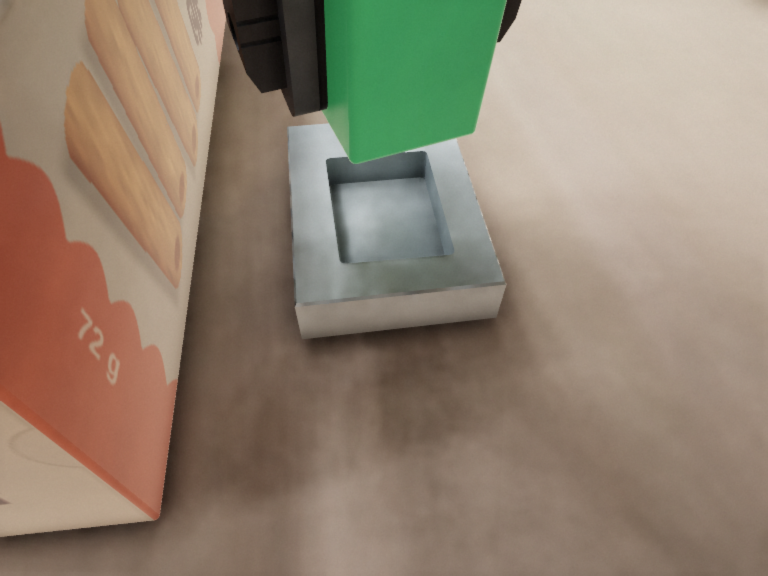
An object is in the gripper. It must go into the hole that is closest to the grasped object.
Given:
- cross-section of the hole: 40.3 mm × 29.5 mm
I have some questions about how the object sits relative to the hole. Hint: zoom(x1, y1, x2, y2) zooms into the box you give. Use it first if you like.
zoom(190, 0, 640, 450)
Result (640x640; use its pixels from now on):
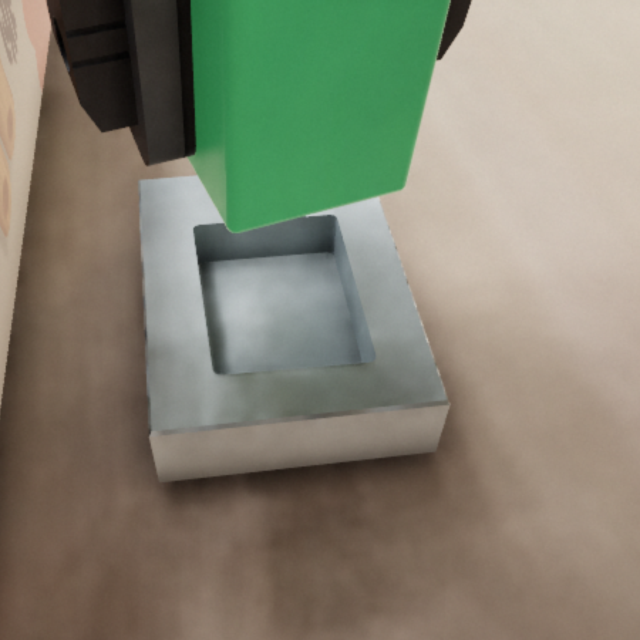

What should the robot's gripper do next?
Swing the object's tail end 2 degrees to the left and 5 degrees away from the viewer, pivoting on its bottom. Roll it 15 degrees clockwise, as seen from its tail end. Shift the object 2.0 mm to the right and 0.7 mm away from the viewer. Then slide it straight in.

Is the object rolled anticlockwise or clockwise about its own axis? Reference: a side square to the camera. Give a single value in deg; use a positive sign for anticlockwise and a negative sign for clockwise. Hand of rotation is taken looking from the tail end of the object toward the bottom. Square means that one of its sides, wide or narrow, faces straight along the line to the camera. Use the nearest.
24

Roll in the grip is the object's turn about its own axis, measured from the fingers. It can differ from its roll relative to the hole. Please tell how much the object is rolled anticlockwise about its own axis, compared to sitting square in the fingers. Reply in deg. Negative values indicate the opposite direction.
2

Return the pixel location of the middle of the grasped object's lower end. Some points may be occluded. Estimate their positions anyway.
(266, 132)

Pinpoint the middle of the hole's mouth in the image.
(278, 288)

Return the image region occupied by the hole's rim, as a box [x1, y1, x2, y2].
[193, 213, 377, 378]

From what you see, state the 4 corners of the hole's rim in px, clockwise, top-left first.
(193, 225), (335, 213), (377, 361), (209, 378)

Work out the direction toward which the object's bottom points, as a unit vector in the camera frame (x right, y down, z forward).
[-0.04, 0.53, 0.85]

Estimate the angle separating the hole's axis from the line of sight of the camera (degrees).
46

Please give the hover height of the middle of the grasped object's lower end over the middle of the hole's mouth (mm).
33.5

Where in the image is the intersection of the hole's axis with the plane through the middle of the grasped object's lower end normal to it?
(279, 129)
